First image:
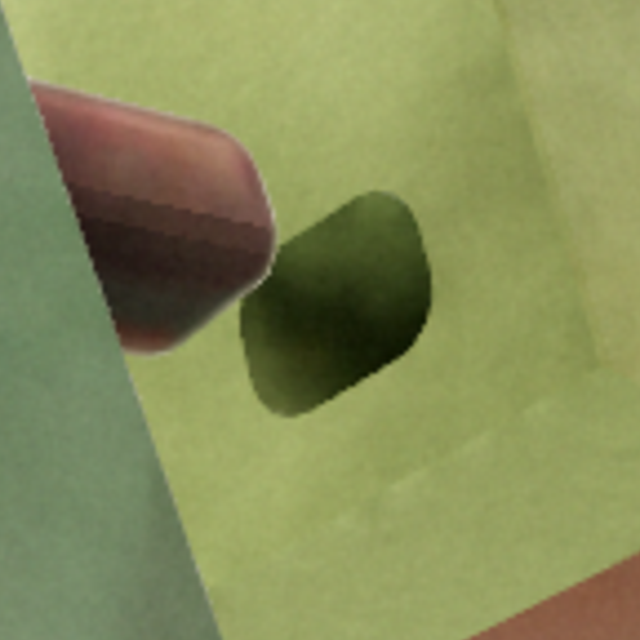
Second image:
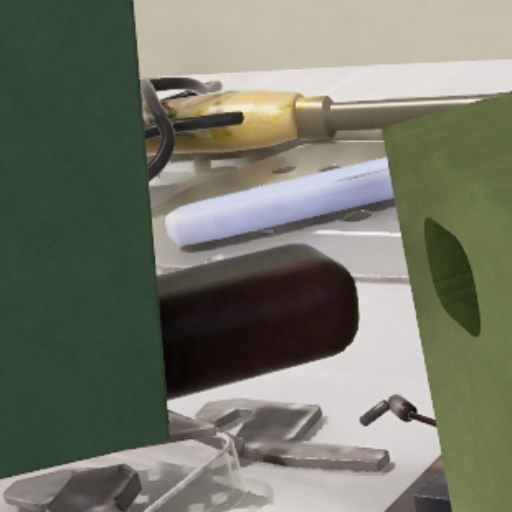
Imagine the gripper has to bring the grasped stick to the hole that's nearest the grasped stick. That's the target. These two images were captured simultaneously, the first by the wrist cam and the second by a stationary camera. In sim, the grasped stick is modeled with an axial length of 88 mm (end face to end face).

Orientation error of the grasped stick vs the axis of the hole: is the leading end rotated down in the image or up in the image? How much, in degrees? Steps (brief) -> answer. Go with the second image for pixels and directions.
Leading end at [342, 291]
10 mm back along its center line: [255, 313]
If it were straight, that would be at [253, 318]
The difference has a component of 4.4 px up in the image
At about 9.65 px/mm, that's 4.4 / 9.65 = 0.5 mm
Its tail end leans asin(0.5 / 10) = 3° that way, so its leading end points down in the image
Answer: down, 3°
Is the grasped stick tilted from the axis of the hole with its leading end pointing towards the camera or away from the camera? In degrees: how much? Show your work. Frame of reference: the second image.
If it were straight, the grasped stick would be seen about 77° from end-on
It's seen about 68° from end-on
Its tail end leans 77 - 68 = 9° towards the camera, so its leading end points away from the camera
Answer: away, 9°
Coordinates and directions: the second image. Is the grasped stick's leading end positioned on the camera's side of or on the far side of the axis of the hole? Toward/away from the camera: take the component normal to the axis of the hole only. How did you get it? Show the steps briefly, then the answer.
The second image: leading end at [342, 291], hole at [451, 276]
The first image: leading end at [219, 251], hole at [332, 303]
Let g be the gap along the axis, d the offset away from the second image's camera, and s the offset downward in the second image
s ≈ -2.0 mm
In the second image it looks 11.4 mm out along the axis: 0.96 g + 0.29 d = 11.4
In the first image it looks 0.0 mm across the axis (down is positive): -0.95 d - 0.32 s = 0.0
Solving: g = 11.7 mm, d = 0.7 mm
Answer: far side
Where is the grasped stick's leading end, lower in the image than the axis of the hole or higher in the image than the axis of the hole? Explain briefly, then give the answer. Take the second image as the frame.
Leading end at [342, 291], hole at [451, 276]
Gap along the axis ≈ 11.7 mm
Pushed straight in, it lands at [444, 259]
Its miss has a component of 18.3 px up in the image
Scale that way ≈ 9.34 px/mm
Offset = 18.3 / 9.34 = 2.0 mm
Answer: higher
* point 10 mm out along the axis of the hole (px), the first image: [217, 250]
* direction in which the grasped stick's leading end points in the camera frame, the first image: [0.79, 0.17, 0.59]
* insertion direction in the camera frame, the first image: [0.72, 0.33, 0.61]
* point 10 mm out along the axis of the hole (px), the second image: [364, 303]
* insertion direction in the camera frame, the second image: [0.93, -0.30, 0.20]
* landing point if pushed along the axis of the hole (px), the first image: [355, 314]
